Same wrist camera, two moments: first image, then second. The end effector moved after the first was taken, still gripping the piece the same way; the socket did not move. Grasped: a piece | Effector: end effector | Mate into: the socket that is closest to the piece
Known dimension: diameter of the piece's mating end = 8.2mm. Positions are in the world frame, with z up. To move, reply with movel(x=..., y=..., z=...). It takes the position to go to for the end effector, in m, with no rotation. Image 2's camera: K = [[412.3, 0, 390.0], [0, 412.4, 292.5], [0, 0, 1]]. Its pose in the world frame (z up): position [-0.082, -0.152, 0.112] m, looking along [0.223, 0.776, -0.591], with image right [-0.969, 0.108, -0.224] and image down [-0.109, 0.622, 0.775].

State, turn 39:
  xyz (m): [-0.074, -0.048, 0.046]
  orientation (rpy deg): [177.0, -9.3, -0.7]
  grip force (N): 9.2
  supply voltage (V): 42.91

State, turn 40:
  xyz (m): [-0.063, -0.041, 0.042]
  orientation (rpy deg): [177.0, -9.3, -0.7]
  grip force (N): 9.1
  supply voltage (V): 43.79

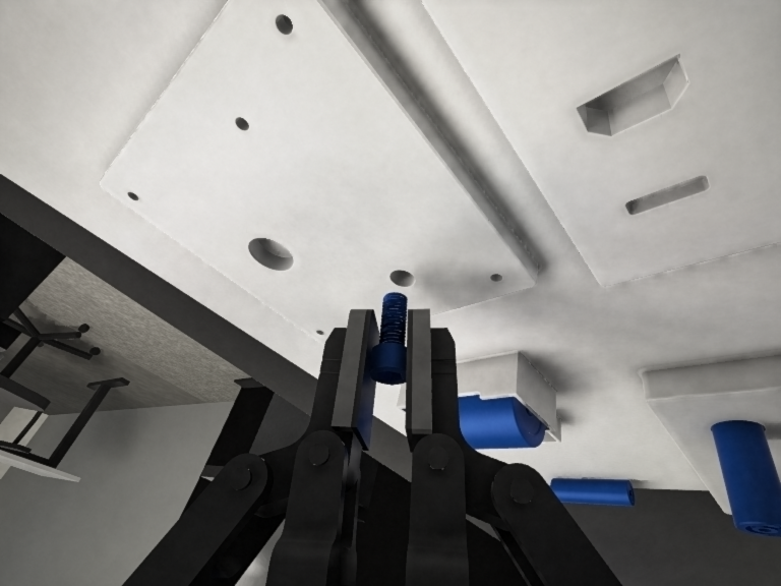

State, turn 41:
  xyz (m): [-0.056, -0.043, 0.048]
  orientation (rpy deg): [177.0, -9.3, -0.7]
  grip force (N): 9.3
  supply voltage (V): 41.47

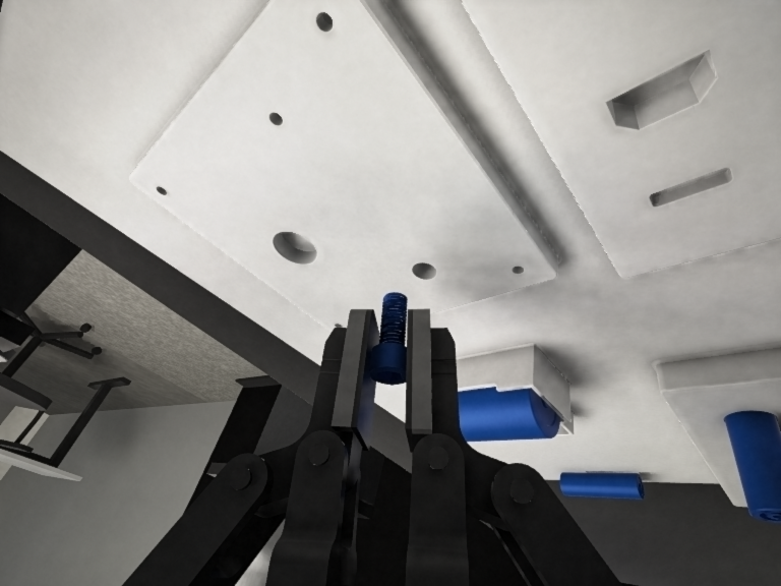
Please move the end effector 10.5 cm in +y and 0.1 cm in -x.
movel(x=-0.057, y=0.062, z=0.048)
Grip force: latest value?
9.3 N
